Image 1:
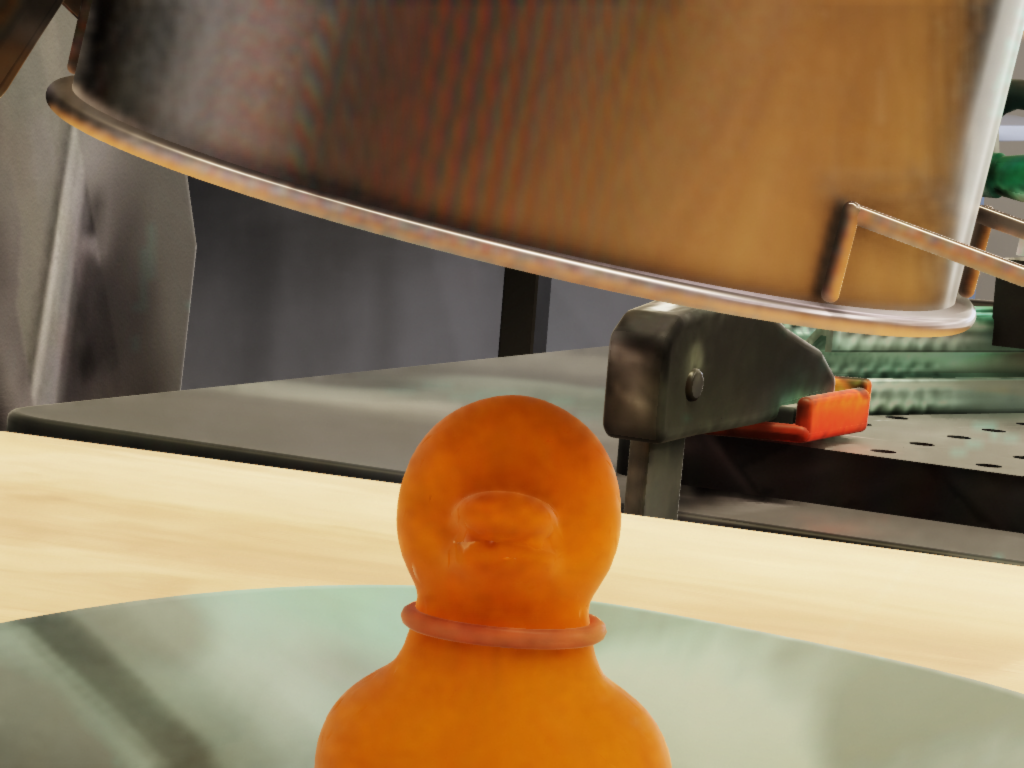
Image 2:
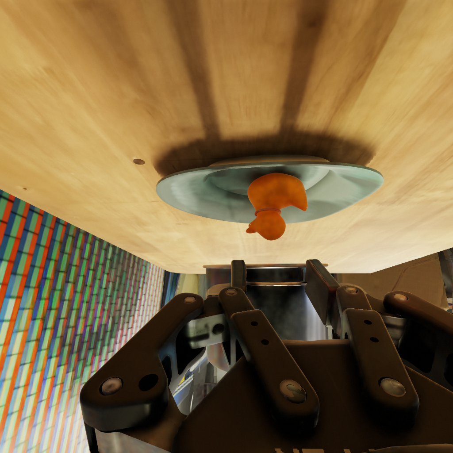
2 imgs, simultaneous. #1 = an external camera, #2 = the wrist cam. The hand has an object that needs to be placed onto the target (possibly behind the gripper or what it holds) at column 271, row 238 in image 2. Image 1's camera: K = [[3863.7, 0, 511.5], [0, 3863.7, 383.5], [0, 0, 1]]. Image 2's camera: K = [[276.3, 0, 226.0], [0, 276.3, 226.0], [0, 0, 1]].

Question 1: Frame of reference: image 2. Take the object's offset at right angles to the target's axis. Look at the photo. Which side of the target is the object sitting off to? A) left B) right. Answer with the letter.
A
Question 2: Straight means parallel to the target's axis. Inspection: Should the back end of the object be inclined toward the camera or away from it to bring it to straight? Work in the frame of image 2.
The back end should be inclined 10° toward the camera.
